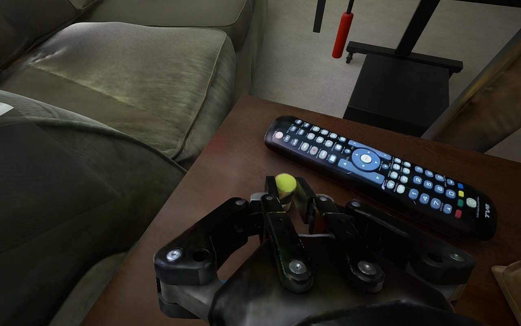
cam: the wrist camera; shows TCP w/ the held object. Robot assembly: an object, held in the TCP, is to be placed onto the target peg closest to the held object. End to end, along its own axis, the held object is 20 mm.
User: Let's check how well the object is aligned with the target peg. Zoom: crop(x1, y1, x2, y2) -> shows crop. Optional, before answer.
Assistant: crop(240, 150, 340, 250)
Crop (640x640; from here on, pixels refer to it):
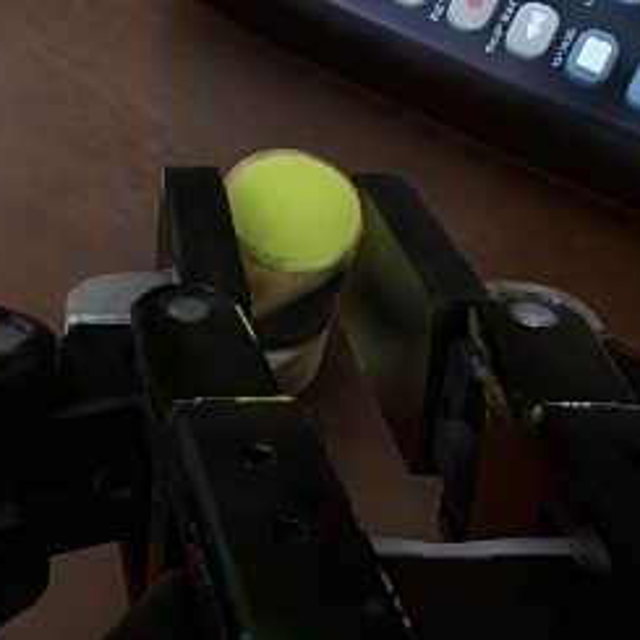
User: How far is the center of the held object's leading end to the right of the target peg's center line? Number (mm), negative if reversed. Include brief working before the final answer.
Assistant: Leading end at x=268, y=281, target peg at x=269, y=290
Gap along the axis ≈ 1.7 mm
Pushed straight on, it lands at x=267, y=287
Its miss has a component of 2.5 px to the left
Scale that way ≈ 7.34 px/mm
Offset = 2.5 / 7.34 = 0.3 mm
Answer: -0.3
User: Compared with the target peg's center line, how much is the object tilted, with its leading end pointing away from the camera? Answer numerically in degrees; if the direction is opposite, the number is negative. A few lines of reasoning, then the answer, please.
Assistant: If it were straight, the object would be seen about 27° from end-on
It's seen about 31° from end-on
Its top leans 31 - 27 = 4° further from the camera, so its leading end points nearer to the camera
Answer: -4
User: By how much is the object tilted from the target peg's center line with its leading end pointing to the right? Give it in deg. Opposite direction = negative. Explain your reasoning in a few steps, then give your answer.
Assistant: Leading end at x=268, y=281
10 mm back along its center line: x=280, y=243
If it were straight, that would be at x=274, y=246
The difference has a component of 6.0 px to the right
At about 7.74 px/mm, that's 6.0 / 7.74 = 0.8 mm
Its top leans asin(0.8 / 10) = 5° that way, so its leading end points to the left
Answer: -5
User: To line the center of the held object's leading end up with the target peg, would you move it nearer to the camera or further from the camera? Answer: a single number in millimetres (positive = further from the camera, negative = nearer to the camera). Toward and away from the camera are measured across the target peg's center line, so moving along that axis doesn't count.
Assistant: -0.5
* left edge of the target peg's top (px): x=204, y=278
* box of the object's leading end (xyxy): [201, 223, 334, 342]
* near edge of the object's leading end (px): x=258, y=341
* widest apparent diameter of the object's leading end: 137 px
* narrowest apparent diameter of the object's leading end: 116 px
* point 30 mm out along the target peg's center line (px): x=287, y=178
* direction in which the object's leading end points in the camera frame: [-0.07, 0.61, 0.79]
